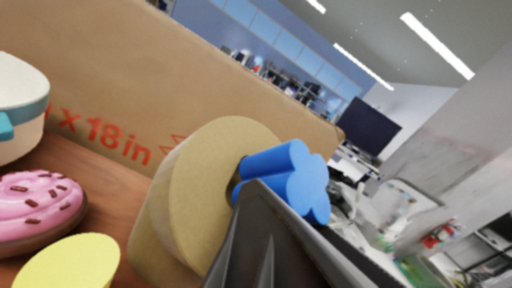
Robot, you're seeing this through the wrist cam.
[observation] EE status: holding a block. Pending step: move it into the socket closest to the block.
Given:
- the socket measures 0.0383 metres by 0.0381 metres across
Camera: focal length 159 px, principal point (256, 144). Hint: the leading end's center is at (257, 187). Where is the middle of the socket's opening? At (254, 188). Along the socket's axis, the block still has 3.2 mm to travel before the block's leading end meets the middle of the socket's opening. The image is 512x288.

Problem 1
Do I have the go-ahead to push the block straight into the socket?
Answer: No. Roll the block 14 deg clockwise, as seen from its tail end. Then slide it straight in.
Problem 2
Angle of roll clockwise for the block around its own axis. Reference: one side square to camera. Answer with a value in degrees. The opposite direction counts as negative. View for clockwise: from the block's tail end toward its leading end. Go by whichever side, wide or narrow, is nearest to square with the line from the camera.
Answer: 23
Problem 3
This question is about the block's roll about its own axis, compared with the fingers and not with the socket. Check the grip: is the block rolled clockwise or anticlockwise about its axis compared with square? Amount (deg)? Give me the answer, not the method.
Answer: anticlockwise, 5 deg
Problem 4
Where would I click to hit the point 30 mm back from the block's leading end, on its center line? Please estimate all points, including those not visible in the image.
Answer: (294, 182)
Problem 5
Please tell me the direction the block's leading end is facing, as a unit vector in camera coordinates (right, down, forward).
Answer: [-0.66, 0.28, 0.70]
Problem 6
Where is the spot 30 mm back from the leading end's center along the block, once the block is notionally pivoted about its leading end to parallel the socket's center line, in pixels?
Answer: (295, 183)
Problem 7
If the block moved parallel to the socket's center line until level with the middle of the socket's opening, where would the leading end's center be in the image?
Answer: (254, 187)
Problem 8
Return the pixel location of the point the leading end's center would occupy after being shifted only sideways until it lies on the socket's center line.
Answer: (257, 187)
